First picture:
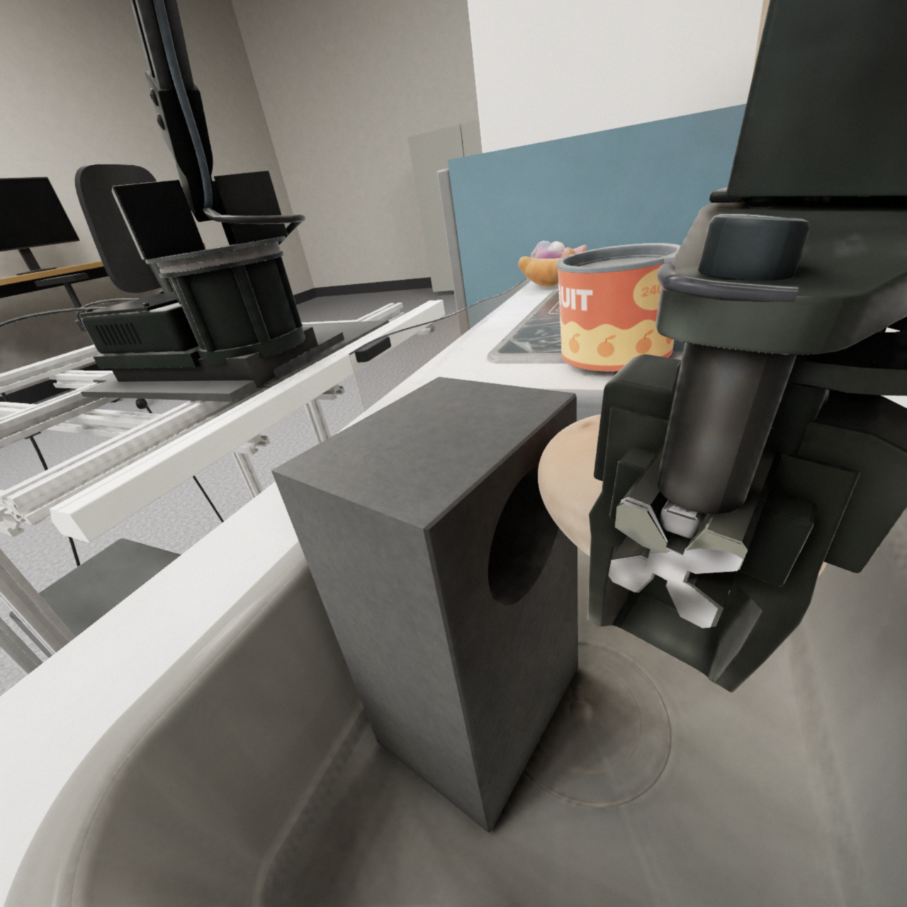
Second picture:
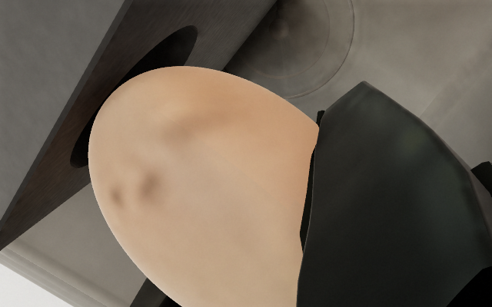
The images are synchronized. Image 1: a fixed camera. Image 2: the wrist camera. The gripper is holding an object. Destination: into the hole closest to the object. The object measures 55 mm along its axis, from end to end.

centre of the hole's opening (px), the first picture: [529, 534]
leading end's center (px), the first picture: [546, 456]
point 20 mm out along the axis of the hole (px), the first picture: [608, 560]
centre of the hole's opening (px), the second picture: [137, 99]
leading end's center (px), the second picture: [111, 95]
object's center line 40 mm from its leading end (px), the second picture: [295, 253]
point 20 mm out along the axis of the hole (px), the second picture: [212, 163]
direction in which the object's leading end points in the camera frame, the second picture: [-0.72, -0.65, -0.23]
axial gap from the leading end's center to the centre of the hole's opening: 1.1 mm
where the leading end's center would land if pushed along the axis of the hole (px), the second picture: [105, 90]
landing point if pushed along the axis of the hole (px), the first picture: [542, 455]

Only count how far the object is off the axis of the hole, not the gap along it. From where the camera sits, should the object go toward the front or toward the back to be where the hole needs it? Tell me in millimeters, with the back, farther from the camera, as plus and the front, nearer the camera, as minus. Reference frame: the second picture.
+20.1 mm

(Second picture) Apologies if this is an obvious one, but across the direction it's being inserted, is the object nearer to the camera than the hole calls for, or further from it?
nearer

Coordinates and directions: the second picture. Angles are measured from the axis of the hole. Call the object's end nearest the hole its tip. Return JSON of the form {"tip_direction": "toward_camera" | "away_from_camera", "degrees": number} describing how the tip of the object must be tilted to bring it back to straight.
{"tip_direction": "away_from_camera", "degrees": 8.1}

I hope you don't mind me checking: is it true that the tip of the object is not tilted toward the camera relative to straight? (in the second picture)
No

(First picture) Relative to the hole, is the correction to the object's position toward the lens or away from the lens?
Away from the lens
